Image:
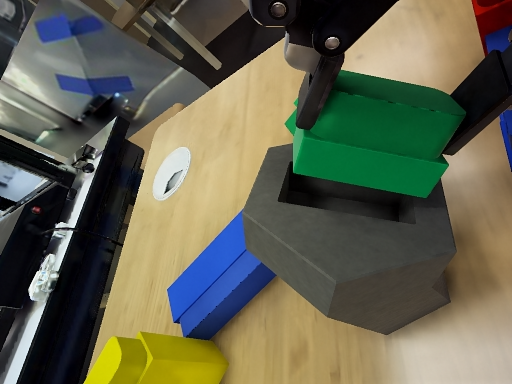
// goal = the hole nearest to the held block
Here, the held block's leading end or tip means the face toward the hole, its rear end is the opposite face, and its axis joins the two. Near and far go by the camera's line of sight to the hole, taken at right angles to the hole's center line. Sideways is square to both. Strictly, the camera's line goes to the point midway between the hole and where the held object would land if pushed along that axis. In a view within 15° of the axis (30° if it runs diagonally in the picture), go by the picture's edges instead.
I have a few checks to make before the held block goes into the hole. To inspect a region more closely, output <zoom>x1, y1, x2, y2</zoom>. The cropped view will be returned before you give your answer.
<zoom>190, 0, 450, 260</zoom>
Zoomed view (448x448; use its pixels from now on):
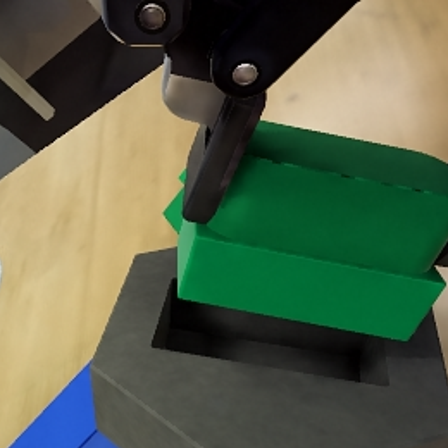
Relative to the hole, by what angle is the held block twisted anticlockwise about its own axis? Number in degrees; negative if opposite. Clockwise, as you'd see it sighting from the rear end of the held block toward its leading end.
10
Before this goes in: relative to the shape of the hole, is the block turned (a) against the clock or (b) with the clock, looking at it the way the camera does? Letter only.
a
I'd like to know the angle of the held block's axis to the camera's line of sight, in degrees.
60
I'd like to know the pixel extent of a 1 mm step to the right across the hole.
3.4
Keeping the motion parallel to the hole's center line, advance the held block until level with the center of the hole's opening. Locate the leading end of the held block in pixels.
[276, 321]
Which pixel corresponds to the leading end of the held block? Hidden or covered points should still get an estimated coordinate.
[284, 286]
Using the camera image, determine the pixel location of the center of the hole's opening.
[268, 326]
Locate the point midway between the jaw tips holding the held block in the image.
[310, 220]
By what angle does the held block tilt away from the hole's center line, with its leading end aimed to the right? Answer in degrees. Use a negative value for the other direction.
-10
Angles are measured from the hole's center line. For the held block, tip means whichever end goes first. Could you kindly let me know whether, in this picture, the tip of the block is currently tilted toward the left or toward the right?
The tip is tilted toward the left.
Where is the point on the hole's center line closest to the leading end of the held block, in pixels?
[275, 291]
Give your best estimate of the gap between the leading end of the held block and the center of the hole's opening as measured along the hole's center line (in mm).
13
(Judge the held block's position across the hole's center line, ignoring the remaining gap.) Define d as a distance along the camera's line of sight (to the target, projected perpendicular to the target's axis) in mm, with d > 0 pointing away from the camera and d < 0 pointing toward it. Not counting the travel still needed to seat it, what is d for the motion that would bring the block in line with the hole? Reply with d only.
-3
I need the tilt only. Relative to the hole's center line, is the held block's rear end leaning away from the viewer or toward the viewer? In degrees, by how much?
7° away
